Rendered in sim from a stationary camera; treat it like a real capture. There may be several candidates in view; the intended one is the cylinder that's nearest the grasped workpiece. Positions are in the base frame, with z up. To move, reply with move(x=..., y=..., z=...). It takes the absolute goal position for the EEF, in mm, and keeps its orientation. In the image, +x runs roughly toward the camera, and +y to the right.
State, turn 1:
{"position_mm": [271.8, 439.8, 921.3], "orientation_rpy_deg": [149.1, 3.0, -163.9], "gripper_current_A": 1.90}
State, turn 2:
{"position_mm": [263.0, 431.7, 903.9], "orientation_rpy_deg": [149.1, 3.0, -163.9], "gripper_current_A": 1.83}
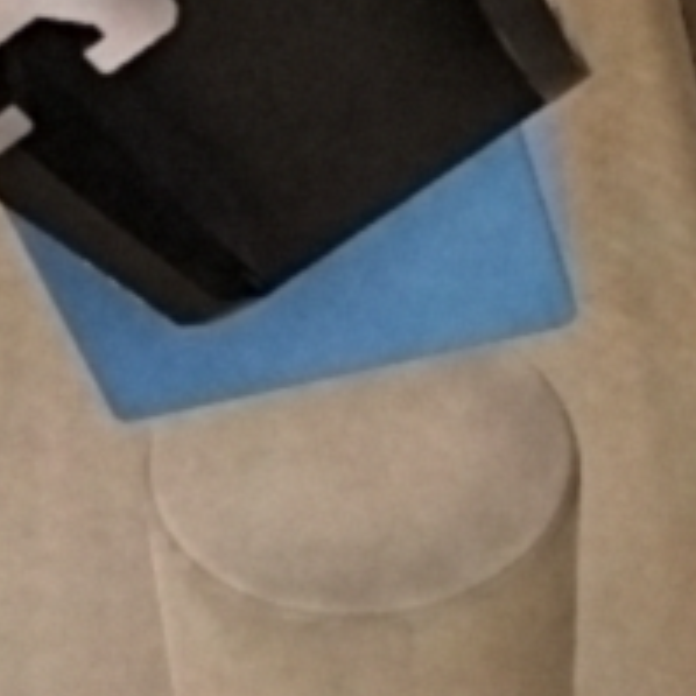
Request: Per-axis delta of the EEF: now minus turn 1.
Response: [-8.8, -8.1, -17.4]
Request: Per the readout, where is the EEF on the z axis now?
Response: 903.9 mm
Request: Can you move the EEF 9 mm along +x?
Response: move(x=272.0, y=431.7, z=903.9)
